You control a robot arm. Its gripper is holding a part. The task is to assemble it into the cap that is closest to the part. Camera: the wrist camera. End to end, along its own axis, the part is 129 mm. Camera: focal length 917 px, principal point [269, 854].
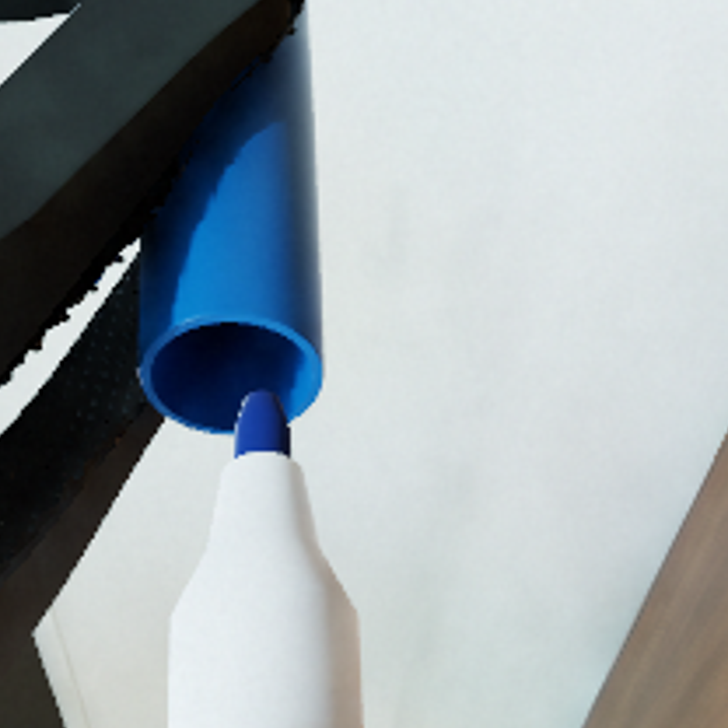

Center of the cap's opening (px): [232, 380]
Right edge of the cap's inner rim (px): [313, 380]
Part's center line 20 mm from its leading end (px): [264, 659]
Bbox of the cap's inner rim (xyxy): [150, 323, 312, 430]
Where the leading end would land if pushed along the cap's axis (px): [260, 293]
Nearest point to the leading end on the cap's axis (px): [233, 470]
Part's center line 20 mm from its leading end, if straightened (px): [266, 662]

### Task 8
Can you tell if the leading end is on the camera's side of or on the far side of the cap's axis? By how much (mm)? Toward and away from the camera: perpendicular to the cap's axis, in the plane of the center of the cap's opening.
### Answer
Camera's side, 9.6 mm
